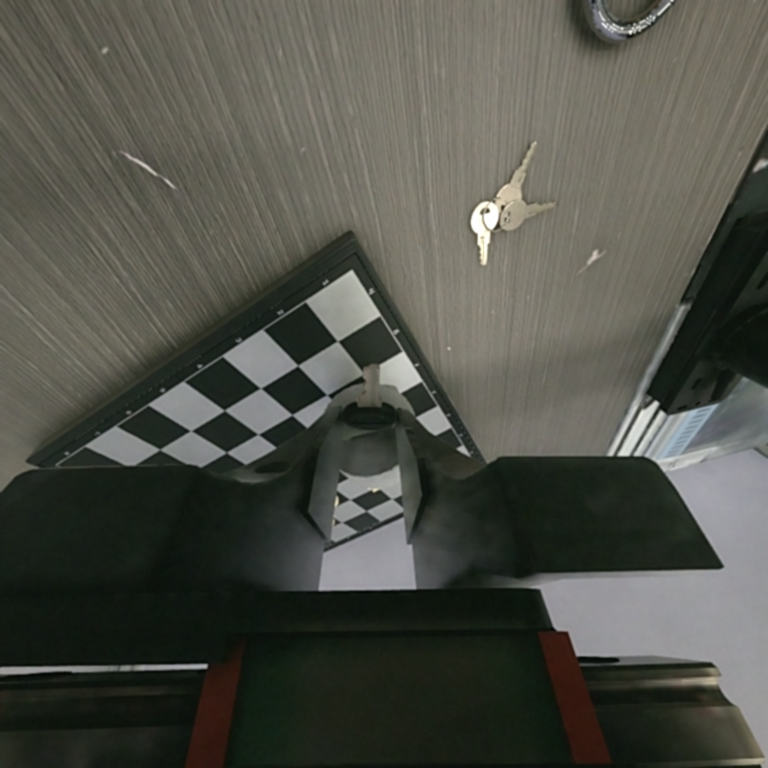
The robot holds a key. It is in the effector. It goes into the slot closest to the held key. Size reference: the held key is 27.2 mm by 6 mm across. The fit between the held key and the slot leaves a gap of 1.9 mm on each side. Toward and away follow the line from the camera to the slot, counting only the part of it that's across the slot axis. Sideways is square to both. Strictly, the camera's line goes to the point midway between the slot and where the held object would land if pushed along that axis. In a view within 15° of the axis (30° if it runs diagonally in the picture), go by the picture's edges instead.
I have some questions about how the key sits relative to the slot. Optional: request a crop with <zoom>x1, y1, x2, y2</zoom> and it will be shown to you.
<zoom>290, 350, 430, 490</zoom>
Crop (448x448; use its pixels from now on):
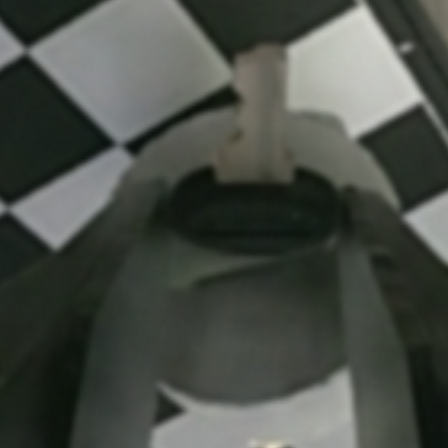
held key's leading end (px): [254, 240]
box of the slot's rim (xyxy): [157, 202, 335, 288]
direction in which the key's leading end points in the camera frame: [-0.05, 0.44, 0.89]
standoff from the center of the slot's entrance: 2 mm
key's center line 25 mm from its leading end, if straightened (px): [232, 186]
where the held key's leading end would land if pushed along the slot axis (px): [255, 243]
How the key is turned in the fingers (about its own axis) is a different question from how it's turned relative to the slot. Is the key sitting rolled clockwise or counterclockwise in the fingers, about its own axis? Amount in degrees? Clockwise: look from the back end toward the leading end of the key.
clockwise, 1°
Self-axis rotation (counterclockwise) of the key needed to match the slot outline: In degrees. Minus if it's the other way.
11
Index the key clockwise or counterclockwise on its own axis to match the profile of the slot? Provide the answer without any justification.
counterclockwise
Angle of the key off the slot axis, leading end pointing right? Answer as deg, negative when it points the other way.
-7
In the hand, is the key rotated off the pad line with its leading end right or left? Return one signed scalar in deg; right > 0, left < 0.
-1
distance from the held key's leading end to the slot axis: 2 mm
